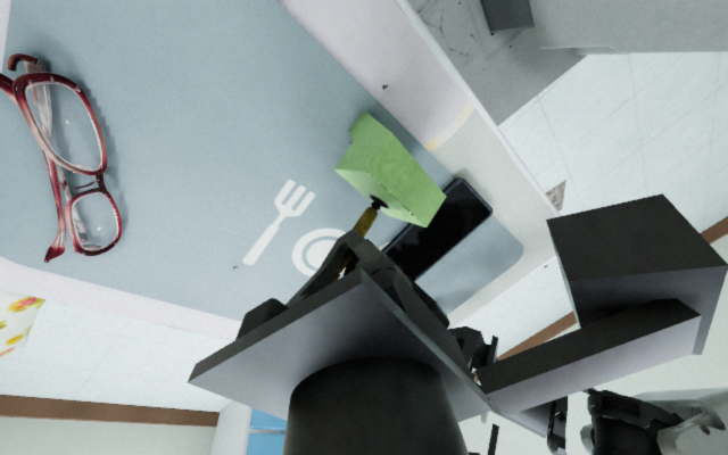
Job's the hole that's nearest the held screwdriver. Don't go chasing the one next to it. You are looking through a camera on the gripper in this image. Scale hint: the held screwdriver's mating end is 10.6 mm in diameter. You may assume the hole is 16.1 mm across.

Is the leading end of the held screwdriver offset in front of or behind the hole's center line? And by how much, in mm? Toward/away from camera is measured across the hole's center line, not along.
Hard to tell from this view: somewhere between 2.0 mm in front and 15.0 mm behind. I'd look again from closer, or from another side.
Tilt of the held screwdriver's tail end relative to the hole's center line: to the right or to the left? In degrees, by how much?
1° right
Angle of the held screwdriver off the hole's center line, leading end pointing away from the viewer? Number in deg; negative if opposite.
21
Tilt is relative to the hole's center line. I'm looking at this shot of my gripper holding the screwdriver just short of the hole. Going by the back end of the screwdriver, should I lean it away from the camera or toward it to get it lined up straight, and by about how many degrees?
Away from the camera, 21°
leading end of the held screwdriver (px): (376, 204)
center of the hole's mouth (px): (379, 201)
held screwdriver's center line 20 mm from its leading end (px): (364, 223)
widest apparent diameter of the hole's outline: 21 px
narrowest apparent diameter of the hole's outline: 5 px
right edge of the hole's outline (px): (387, 207)
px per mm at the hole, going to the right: 1.3
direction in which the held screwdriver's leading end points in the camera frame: [0.49, -0.75, 0.45]
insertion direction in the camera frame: [0.55, -0.83, 0.10]
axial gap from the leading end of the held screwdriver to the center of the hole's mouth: 1.2 mm
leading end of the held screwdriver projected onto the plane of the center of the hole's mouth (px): (377, 203)
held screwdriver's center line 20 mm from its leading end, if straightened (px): (362, 225)
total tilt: 21°
